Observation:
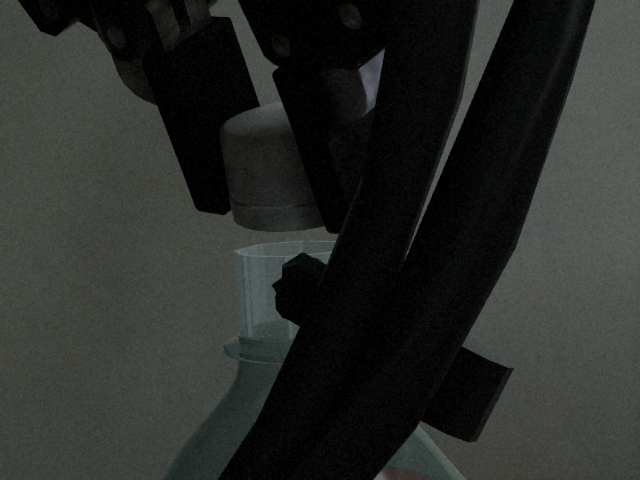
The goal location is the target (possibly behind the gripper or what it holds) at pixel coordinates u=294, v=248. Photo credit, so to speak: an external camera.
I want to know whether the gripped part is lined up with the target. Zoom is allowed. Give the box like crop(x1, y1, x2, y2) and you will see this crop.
crop(190, 60, 460, 330)
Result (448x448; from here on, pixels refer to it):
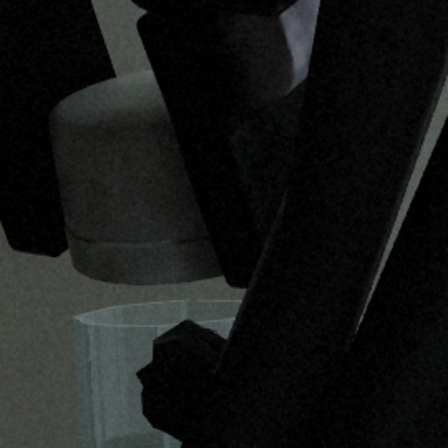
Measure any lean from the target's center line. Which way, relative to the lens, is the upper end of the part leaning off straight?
Toward the lens
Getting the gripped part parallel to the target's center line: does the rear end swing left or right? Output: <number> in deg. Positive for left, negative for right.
-6
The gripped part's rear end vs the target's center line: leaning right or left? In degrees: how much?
Left, 6°
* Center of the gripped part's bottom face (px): (192, 243)
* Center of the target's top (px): (172, 312)
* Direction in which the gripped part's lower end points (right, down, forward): [0.15, 0.93, 0.33]
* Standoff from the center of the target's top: 8.6 mm
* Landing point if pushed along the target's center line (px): (195, 310)
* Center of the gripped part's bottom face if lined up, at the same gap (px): (169, 245)
